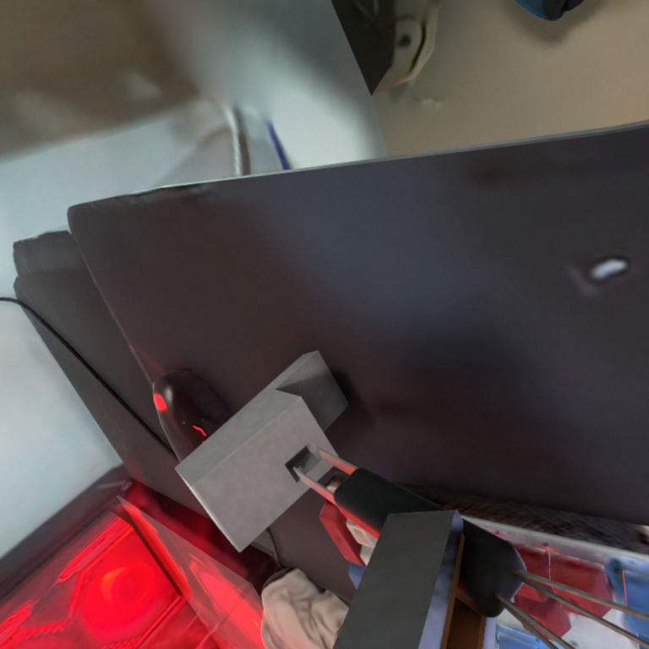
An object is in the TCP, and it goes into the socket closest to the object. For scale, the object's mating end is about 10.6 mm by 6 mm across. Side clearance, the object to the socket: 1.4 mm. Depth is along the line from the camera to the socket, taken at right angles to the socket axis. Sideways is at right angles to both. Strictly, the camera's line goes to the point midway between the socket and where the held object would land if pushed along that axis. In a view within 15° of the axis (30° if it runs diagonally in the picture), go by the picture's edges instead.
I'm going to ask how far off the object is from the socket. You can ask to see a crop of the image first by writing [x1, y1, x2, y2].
[210, 360, 370, 520]
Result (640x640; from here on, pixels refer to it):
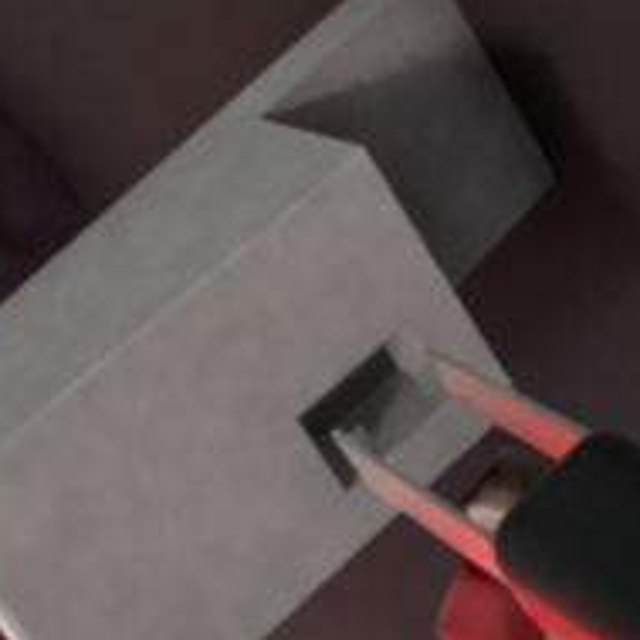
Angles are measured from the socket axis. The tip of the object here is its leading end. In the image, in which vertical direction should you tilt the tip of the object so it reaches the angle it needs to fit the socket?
Down
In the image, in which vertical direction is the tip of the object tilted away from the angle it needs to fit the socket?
Up
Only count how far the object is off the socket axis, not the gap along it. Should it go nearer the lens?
No
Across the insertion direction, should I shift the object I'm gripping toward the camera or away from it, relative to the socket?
I should shift it away from the camera.
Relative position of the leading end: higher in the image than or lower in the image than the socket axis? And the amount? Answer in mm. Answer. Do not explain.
higher, 0.2 mm
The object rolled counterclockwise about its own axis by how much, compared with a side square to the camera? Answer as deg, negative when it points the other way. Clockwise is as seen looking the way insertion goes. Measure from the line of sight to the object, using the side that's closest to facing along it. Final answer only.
-20
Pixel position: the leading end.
(395, 413)
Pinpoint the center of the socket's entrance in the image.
(377, 406)
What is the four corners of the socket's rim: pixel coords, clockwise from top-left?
(296, 418), (407, 320), (454, 394), (345, 493)
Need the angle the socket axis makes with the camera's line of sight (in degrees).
30 degrees
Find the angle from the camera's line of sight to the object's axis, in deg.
31 degrees
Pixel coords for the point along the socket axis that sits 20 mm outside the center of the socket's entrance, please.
(487, 463)
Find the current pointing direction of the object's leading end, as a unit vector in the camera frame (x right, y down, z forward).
[-0.47, -0.02, 0.88]
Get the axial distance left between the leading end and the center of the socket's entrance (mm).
15.4 mm
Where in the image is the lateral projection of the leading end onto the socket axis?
(459, 449)
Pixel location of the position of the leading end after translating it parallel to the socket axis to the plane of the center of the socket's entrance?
(316, 372)
